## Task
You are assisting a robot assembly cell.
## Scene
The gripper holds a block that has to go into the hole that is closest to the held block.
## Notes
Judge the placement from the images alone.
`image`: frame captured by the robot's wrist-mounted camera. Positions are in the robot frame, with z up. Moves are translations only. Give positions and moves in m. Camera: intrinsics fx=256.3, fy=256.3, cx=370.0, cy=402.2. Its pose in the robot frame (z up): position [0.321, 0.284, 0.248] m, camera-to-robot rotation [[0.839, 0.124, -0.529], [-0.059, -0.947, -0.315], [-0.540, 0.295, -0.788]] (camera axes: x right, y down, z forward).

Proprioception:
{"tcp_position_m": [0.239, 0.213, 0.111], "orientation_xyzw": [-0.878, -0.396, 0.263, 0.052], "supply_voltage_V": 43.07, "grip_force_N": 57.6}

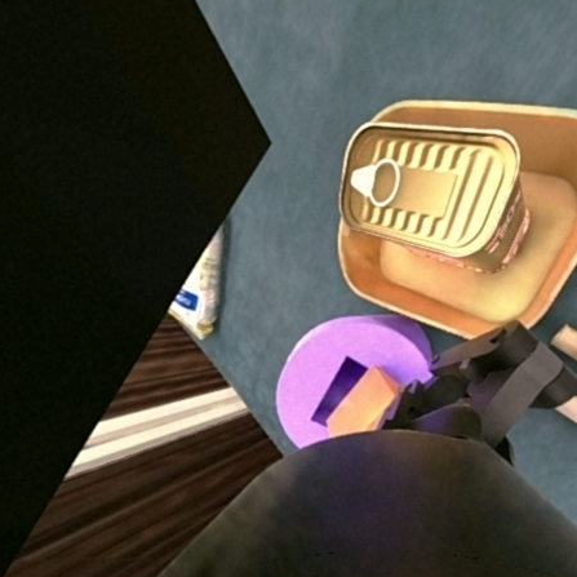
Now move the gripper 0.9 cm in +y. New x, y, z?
[0.239, 0.222, 0.111]
